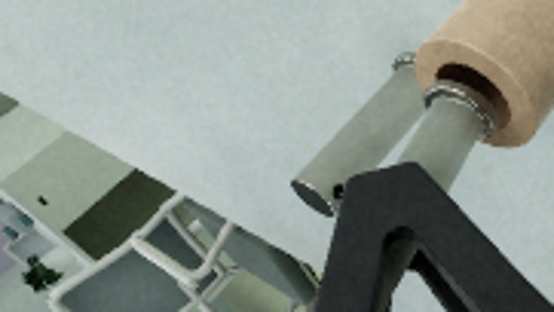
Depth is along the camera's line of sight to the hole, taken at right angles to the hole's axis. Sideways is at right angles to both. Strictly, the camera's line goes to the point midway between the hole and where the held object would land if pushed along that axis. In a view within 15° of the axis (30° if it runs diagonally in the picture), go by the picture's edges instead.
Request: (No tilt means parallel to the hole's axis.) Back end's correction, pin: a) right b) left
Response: b
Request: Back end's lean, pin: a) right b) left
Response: a
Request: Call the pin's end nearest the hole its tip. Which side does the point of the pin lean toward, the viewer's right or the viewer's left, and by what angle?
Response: The viewer's left, 8°
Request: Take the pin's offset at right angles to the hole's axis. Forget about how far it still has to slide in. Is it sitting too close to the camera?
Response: No
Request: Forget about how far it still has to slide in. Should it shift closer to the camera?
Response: Yes
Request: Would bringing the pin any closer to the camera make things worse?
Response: No
